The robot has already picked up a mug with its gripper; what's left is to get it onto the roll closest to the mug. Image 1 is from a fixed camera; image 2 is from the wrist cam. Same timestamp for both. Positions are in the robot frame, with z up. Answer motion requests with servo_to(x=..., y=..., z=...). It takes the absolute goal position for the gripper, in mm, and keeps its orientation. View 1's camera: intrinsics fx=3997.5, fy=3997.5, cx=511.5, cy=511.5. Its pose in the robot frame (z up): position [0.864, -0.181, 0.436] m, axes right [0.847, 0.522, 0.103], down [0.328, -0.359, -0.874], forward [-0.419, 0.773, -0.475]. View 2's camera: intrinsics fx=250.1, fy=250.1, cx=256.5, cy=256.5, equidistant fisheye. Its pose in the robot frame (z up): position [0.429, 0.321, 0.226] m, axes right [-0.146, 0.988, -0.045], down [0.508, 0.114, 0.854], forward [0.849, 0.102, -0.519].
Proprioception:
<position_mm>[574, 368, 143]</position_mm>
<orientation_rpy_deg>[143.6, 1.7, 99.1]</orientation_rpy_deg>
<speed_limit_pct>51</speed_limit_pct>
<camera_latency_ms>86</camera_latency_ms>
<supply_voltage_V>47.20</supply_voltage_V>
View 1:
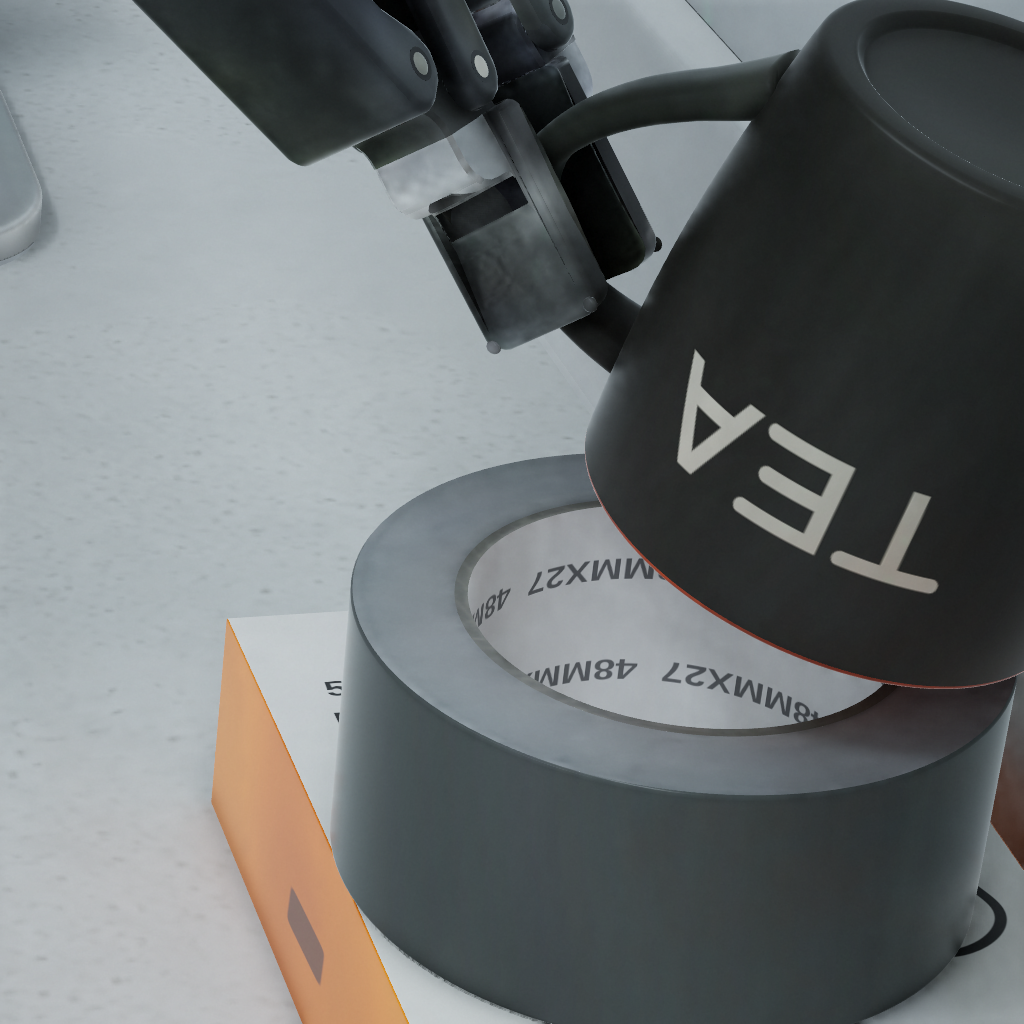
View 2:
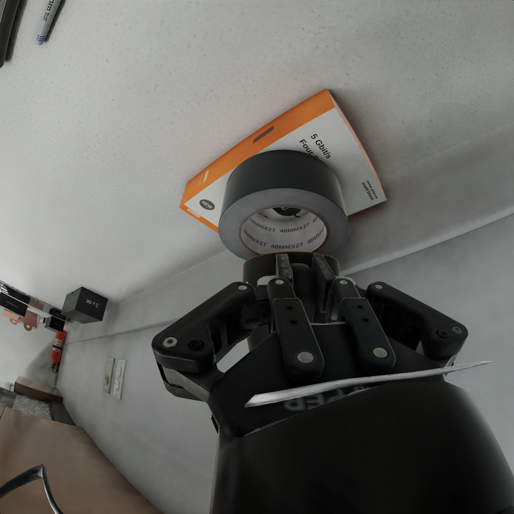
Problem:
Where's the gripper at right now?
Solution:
[574, 368, 143]
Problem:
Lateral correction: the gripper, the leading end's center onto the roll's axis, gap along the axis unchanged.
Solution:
servo_to(x=556, y=357, z=143)
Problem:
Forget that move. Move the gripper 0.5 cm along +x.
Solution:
servo_to(x=579, y=368, z=143)
